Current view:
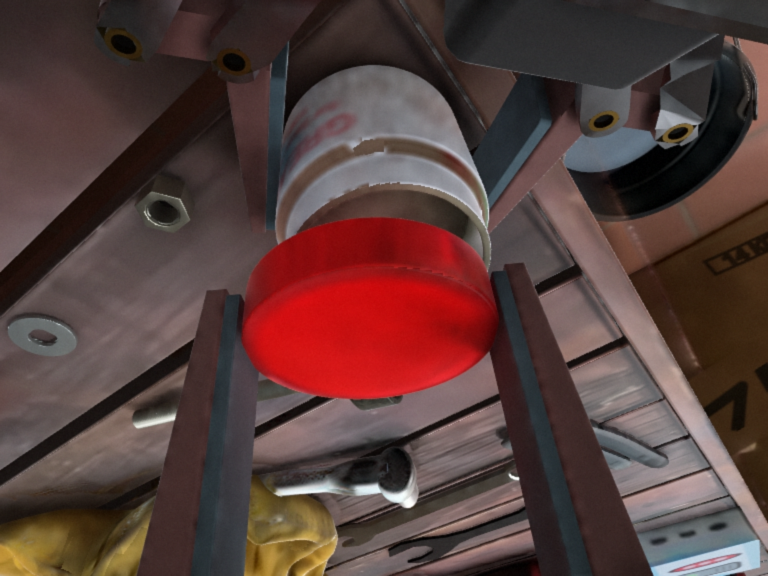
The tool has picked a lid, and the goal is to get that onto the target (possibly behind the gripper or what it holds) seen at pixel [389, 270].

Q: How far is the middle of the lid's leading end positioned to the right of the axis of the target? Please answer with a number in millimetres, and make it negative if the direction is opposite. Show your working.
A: Leading end at [369, 300], target at [389, 270]
Gap along the axis ≈ 9.2 mm
Pushed straight on, it lands at [366, 273]
Its miss has a component of 23.8 px to the left
Scale that way ≈ 4.04 px/mm
Offset = 23.8 / 4.04 = 5.9 mm
Answer: -5.9

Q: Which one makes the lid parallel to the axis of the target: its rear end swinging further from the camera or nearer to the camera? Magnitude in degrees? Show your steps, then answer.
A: Leading end at [369, 300]
10 mm back along its center line: [371, 336]
If it were straight, that would be at [372, 333]
The difference has a component of 4.2 px further from the camera
At about 2.88 px/mm, that's 4.2 / 2.88 = 1.5 mm
Its rear end leans asin(1.5 / 10) = 9° that way, so its leading end points nearer to the camera
Answer: 9° nearer

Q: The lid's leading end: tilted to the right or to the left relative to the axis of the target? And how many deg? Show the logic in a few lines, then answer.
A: Leading end at [369, 300]
10 mm back along its center line: [371, 336]
If it were straight, that would be at [372, 333]
The difference has a component of 1.6 px to the left
At about 4.51 px/mm, that's 1.6 / 4.51 = 0.4 mm
Its rear end leans asin(0.4 / 10) = 2° that way, so its leading end points to the right
Answer: 2° right

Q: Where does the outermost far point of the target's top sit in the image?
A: [397, 335]

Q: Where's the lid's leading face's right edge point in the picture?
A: [488, 287]

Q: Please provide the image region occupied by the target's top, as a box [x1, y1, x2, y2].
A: [285, 183, 491, 336]

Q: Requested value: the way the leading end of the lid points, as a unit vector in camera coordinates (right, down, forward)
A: [-0.08, -0.80, 0.59]

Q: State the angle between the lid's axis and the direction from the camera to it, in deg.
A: 55

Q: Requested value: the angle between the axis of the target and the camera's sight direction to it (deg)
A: 44

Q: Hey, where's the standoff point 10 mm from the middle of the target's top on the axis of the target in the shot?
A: [394, 300]

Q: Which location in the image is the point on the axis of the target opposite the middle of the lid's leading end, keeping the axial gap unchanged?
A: [394, 297]

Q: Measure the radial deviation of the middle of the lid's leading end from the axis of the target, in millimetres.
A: 5.9
